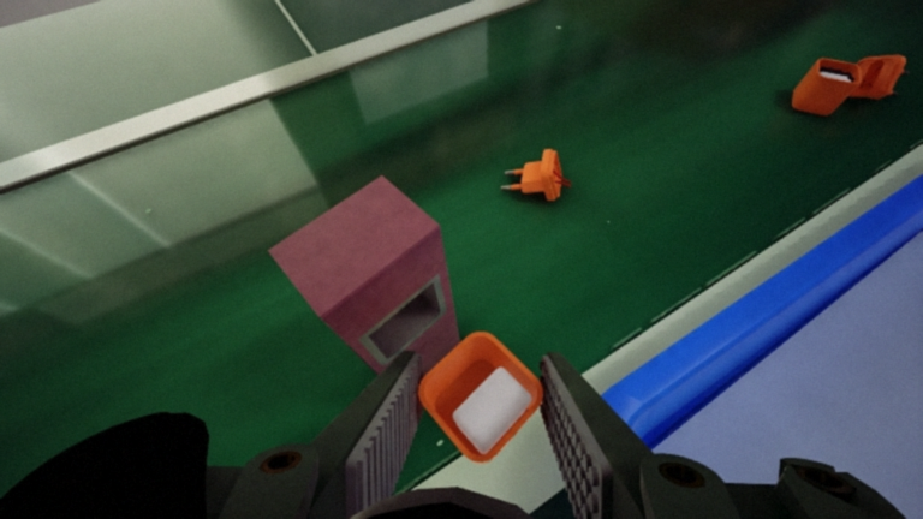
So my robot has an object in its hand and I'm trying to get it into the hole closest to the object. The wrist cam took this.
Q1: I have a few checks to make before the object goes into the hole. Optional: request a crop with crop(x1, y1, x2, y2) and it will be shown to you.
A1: crop(270, 210, 520, 460)
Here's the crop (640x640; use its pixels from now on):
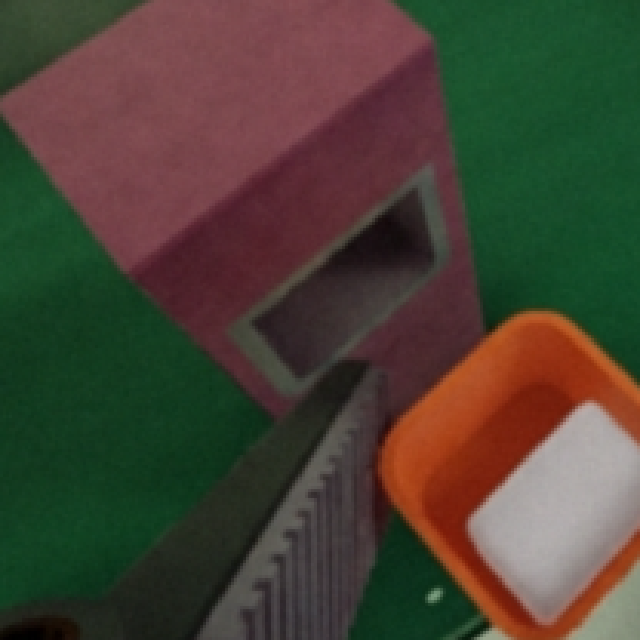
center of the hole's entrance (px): (355, 290)
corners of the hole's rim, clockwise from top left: (250, 322), (417, 185), (437, 264), (300, 384)
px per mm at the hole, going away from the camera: 2.3
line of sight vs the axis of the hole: 67°
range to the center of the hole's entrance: 16.4 cm
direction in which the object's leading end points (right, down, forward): [-0.68, -0.61, 0.41]
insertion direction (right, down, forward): [-0.68, -0.60, 0.41]
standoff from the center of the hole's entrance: 30 mm
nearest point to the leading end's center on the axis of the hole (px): (470, 416)
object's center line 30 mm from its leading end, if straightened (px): (608, 561)
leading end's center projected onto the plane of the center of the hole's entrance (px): (339, 268)

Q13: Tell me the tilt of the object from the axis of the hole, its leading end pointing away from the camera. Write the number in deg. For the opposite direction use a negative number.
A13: 0

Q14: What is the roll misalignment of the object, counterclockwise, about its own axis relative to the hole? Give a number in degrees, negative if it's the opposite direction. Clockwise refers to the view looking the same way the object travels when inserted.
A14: 1

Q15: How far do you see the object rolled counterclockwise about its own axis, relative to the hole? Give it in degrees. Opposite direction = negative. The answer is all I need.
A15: 1

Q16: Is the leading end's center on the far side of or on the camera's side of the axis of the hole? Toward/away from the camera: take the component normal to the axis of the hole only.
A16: camera's side
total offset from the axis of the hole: 11 mm
